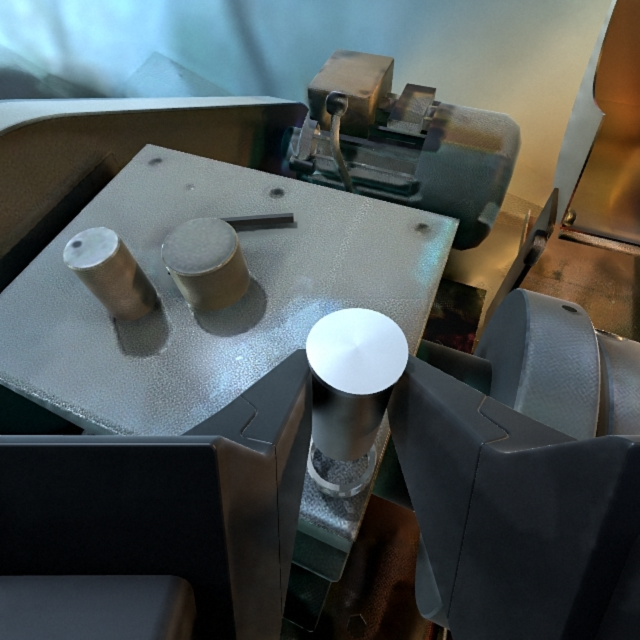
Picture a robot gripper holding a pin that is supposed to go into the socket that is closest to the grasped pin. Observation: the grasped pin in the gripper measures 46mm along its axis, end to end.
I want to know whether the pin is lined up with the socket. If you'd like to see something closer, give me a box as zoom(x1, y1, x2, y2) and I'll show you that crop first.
zoom(200, 330, 410, 540)
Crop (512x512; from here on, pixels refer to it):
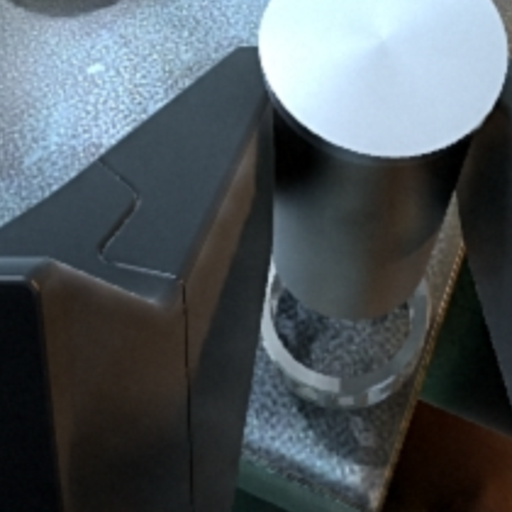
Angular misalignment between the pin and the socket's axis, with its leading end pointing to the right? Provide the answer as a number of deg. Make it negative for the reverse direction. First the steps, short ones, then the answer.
Leading end at [349, 241]
30 mm back along its center line: [368, 126]
If it were straight, that would be at [349, 151]
The difference has a component of 20.5 px to the right
At about 10.14 px/mm, that's 20.5 / 10.14 = 2.0 mm
Its top leans asin(2.0 / 30) = 4° that way, so its leading end points to the left
=> -4
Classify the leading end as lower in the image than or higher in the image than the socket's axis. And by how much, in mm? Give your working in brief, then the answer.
Leading end at [349, 241], socket at [341, 300]
Gap along the axis ≈ 20.3 mm
Pushed straight in, it lands at [349, 283]
Its miss has a component of 16.6 px toward the top of the picture
Scale that way ≈ 7.25 px/mm
Offset = 16.6 / 7.25 = 2.3 mm
=> higher, 2.3 mm
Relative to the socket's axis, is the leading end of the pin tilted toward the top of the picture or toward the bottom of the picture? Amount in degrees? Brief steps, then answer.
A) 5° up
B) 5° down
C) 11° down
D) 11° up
Leading end at [349, 241]
30 mm back along its center line: [368, 126]
If it were straight, that would be at [349, 151]
The difference has a component of 25.0 px toward the top of the picture
At about 9.51 px/mm, that's 25.0 / 9.51 = 2.6 mm
Its top leans asin(2.6 / 30) = 5° that way, so its leading end points toward the bottom of the picture
=> B
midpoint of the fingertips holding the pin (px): [349, 93]
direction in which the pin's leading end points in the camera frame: [-0.02, 0.60, 0.80]
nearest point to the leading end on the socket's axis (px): [340, 260]
